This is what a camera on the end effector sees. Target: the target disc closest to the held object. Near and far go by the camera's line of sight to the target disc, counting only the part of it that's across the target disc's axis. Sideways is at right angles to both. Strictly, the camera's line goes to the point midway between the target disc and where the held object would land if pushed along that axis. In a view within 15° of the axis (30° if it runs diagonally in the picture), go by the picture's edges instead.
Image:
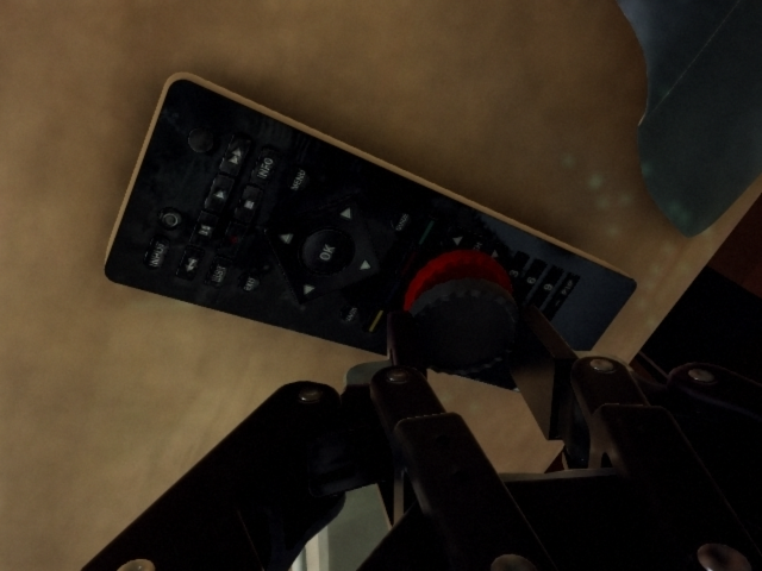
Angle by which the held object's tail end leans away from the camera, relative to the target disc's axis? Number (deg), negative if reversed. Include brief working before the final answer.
Leading end at [460, 320]
10 mm back along its center line: [466, 345]
If it were straight, that would be at [474, 340]
The difference has a component of 0.0 px away from the camera
At about 2.65 px/mm, that's 0.0 / 2.65 = 0.0 mm
Its tail end leans asin(0.0 / 10) = 0° that way
Answer: 0

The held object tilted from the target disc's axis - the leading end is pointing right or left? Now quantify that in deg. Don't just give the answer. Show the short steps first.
Leading end at [460, 320]
10 mm back along its center line: [466, 345]
If it were straight, that would be at [474, 340]
The difference has a component of 9.7 px left
At about 3.64 px/mm, that's 9.7 / 3.64 = 2.7 mm
Its tail end leans asin(2.7 / 10) = 16° that way, so its leading end points right
Answer: 16 degrees right
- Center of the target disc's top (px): [462, 307]
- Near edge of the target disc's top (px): [435, 270]
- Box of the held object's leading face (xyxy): [404, 276, 517, 360]
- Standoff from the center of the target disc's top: 5.6 mm
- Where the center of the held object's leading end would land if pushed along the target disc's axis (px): [453, 310]
